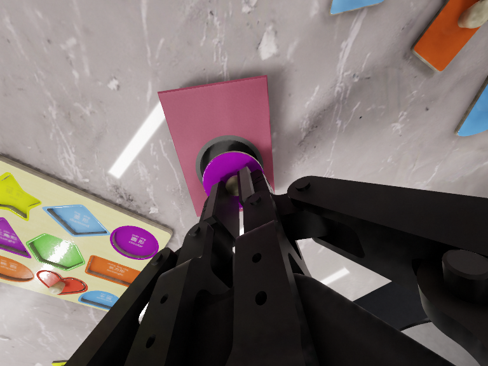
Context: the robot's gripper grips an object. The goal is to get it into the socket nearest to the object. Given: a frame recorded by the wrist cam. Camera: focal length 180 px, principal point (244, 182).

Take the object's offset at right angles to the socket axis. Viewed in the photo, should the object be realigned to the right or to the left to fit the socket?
Left
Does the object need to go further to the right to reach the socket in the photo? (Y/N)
N
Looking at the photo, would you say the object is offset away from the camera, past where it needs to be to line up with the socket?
Yes
